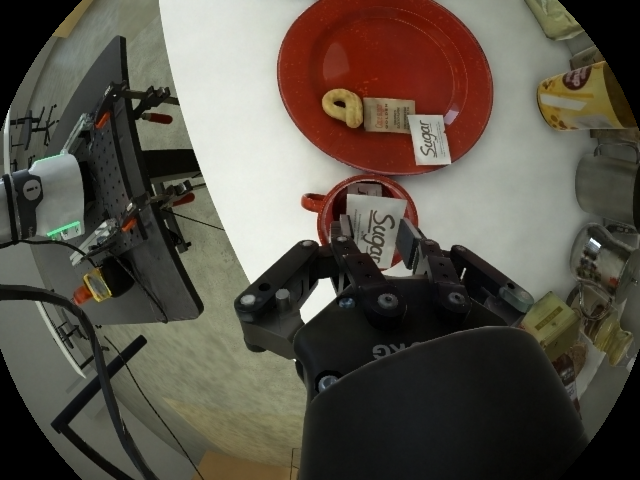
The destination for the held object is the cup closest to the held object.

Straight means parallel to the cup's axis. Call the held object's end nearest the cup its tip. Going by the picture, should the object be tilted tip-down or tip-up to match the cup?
tip-down
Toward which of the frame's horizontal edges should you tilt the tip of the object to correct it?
Toward the bottom edge
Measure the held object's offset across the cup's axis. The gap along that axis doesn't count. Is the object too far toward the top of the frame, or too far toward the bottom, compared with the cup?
Too far toward the top
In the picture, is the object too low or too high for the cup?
It's too high in the picture.
